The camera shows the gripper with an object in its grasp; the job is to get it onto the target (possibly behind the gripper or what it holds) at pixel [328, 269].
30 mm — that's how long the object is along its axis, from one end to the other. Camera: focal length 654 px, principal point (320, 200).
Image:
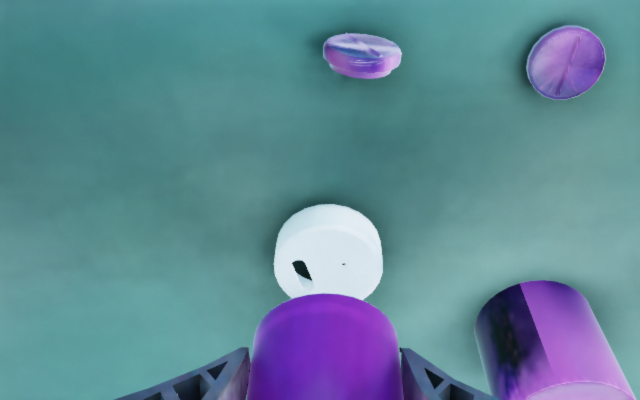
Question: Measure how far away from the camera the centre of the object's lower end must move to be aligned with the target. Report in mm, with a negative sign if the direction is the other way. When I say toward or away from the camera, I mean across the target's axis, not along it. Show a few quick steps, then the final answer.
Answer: Leading end at (325, 342), target at (328, 269)
Gap along the axis ≈ 17.1 mm
Pushed straight on, it lands at (326, 285)
Its miss has a component of 15.3 px farther from the camera
Scale that way ≈ 3.7 px/mm
Offset = 15.3 / 3.7 = 4.1 mm
Answer: -4.1
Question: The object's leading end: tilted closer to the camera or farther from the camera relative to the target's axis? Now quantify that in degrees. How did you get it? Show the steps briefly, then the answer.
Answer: If it were straight, the object would be seen about 45° from end-on
It's seen about 50° from end-on
Its rear end leans 50 - 45 = 5° farther from the camera, so its leading end points closer to the camera
Answer: closer, 5°
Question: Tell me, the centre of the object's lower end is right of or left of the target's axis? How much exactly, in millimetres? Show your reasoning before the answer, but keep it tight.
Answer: Leading end at (325, 342), target at (328, 269)
Gap along the axis ≈ 17.1 mm
Pushed straight on, it lands at (326, 285)
Its miss has a component of 1.9 px left
Scale that way ≈ 4.73 px/mm
Offset = 1.9 / 4.73 = 0.4 mm
Answer: left, 0.4 mm
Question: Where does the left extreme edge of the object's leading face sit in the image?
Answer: (254, 342)
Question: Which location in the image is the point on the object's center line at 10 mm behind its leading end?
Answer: (325, 386)
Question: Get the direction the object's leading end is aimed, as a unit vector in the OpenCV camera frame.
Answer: [0.01, -0.61, 0.79]
